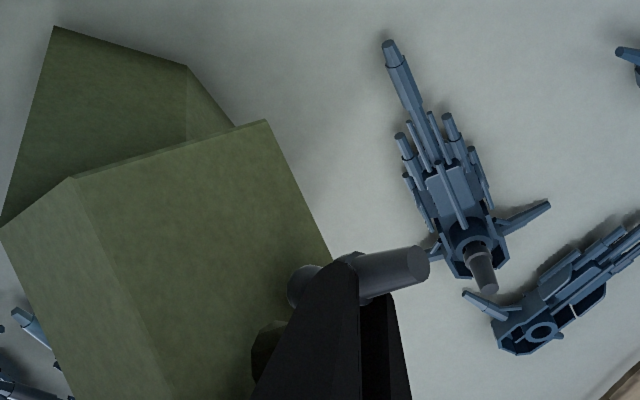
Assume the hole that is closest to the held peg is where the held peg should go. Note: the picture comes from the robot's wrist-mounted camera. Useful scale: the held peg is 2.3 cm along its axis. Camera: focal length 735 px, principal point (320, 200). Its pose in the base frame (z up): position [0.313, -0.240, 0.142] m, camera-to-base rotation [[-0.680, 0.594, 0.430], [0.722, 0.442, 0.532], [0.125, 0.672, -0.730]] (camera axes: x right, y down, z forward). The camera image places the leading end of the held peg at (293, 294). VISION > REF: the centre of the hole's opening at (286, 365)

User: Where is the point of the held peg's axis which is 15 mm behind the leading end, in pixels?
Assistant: (370, 275)

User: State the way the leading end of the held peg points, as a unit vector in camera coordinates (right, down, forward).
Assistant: [-0.71, 0.25, 0.66]

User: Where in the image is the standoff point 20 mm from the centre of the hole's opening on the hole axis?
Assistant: (390, 337)

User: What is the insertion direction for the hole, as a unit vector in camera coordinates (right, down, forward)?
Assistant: [-0.68, 0.33, 0.65]

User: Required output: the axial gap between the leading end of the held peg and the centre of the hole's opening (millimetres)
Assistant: 2.9

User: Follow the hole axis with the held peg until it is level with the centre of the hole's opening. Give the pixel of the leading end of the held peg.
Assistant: (280, 299)

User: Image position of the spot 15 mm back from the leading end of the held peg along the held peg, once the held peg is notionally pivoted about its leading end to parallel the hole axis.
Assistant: (367, 267)

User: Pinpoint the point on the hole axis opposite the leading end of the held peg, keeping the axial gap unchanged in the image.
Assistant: (300, 362)

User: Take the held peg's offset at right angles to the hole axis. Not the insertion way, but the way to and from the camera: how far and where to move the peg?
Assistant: 2.7 mm closer to the camera

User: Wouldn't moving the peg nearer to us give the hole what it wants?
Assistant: Yes

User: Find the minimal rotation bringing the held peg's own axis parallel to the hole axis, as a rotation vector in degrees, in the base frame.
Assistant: [1, -4, 3]

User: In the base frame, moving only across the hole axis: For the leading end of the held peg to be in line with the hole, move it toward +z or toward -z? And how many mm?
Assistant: 8.8 mm +z

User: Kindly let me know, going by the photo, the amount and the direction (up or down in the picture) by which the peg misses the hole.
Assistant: Up, 9.4 mm

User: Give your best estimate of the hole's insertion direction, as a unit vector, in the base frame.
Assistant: [0.94, 0.00, -0.34]

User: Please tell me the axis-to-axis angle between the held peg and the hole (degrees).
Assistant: 5
